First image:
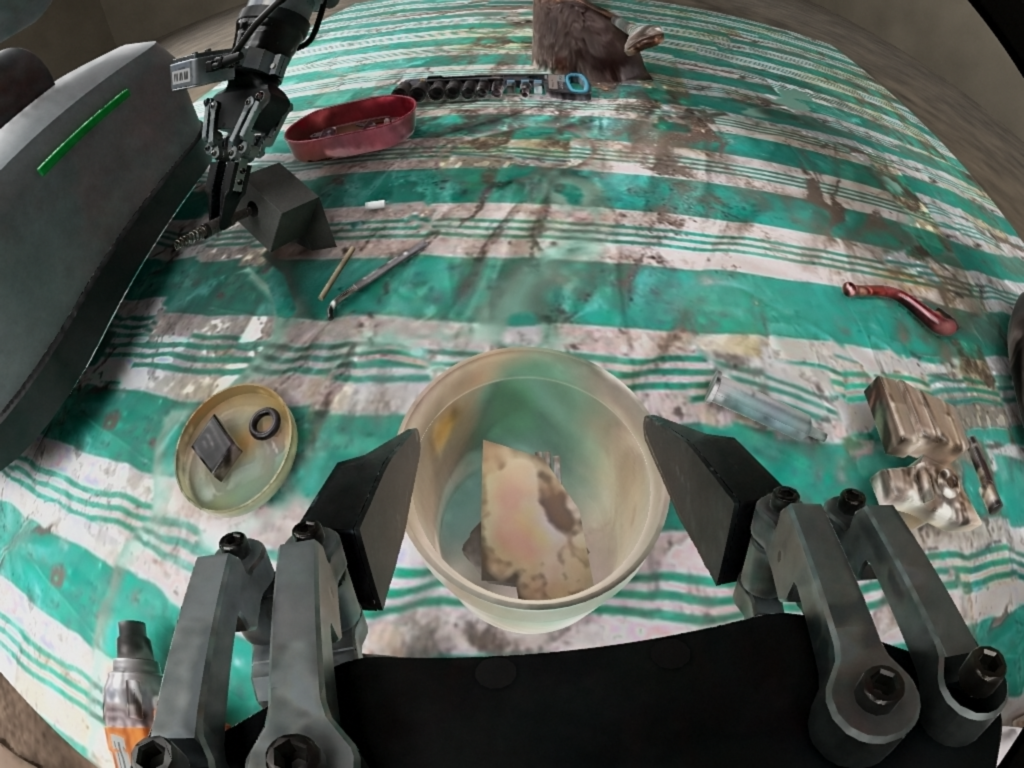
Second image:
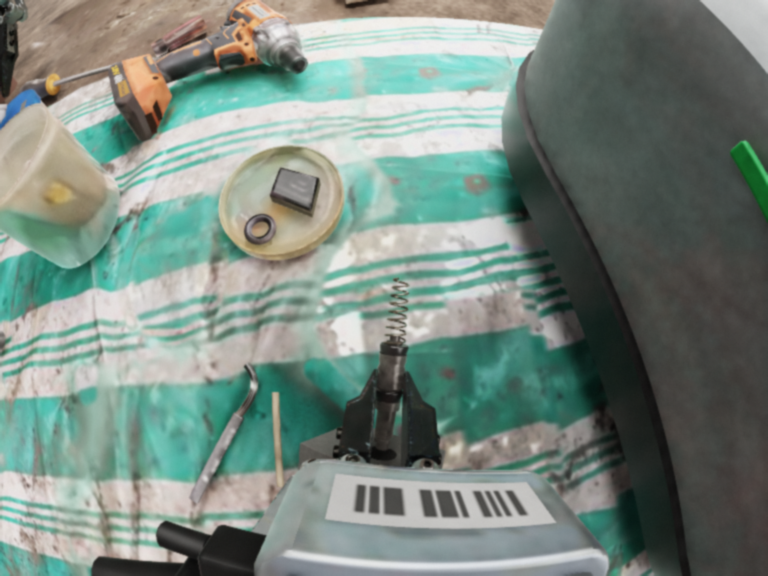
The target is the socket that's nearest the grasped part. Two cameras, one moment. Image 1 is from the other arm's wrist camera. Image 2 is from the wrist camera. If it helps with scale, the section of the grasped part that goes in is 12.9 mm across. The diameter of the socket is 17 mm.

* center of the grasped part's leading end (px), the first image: (249, 210)
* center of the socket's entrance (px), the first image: (252, 209)
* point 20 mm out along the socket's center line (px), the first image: (236, 216)
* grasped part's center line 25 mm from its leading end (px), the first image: (229, 219)
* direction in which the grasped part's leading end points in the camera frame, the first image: [0.36, -0.55, 0.75]
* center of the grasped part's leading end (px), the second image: (382, 447)
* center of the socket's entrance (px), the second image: (380, 453)
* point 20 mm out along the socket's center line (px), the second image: (385, 418)
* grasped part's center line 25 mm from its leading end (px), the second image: (387, 403)
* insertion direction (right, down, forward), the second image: [-0.13, 0.99, 0.00]
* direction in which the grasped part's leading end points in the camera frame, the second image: [-0.11, 0.99, 0.03]
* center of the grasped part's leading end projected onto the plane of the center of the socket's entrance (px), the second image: (381, 453)
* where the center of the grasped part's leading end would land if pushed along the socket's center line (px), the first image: (252, 209)

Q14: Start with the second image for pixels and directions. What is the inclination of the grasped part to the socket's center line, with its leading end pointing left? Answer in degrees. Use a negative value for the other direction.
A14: -1

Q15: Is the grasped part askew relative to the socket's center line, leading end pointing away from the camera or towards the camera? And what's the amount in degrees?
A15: 1 degree away

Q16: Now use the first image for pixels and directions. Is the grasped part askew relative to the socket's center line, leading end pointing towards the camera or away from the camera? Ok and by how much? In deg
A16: 2 degrees away
